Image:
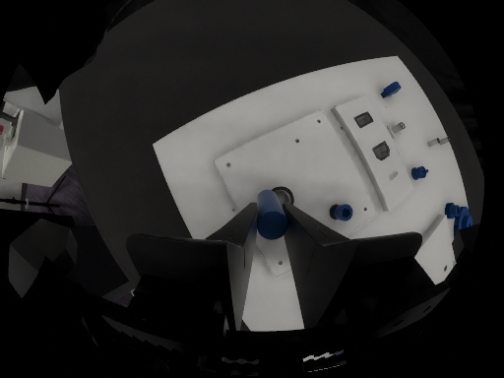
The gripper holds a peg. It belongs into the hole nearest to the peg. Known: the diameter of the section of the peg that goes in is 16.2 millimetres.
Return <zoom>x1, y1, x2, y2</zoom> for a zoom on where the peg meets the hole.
<zoom>210, 130, 310, 230</zoom>
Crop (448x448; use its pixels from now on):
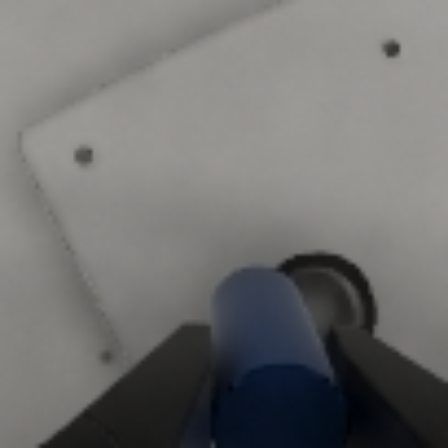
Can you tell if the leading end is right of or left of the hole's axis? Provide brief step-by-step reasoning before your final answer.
Leading end at (256, 310), hole at (316, 314)
Gap along the axis ≈ 3.3 mm
Pushed straight in, it lands at (254, 311)
Its miss has a component of 61.7 px left
Scale that way ≈ 5.6 px/mm
Offset = 61.7 / 5.6 = 11.0 mm
Final answer: Left
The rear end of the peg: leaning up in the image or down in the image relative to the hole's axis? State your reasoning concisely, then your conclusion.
Leading end at (256, 310)
30 mm back along its center line: (269, 369)
If it were straight, that would be at (275, 302)
The difference has a component of 67.7 px down in the image
At about 7.33 px/mm, that's 67.7 / 7.33 = 9.2 mm
Its rear end leans asin(9.2 / 30) = 18° that way, so its leading end points up in the image
Final answer: Down
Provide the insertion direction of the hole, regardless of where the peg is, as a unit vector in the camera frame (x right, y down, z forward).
[0.00, 0.10, 1.00]
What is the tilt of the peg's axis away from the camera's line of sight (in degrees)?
16°
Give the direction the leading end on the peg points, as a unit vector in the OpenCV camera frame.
[0.02, -0.21, 0.98]
